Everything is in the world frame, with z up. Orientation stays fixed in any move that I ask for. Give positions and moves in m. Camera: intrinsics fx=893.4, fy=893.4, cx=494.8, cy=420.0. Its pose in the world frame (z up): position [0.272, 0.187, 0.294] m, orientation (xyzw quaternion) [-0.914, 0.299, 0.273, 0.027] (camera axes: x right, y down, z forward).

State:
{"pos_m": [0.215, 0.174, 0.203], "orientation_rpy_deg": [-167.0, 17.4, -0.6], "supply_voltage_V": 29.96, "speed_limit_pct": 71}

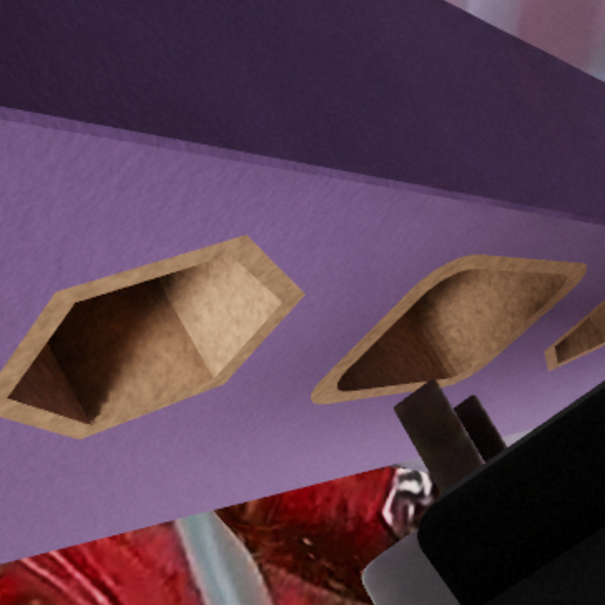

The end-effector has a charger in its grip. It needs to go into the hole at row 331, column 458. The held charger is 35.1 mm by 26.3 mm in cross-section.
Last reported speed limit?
71%
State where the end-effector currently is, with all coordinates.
[0.215, 0.174, 0.203]
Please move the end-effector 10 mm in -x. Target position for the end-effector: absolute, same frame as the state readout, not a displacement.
[0.205, 0.174, 0.203]
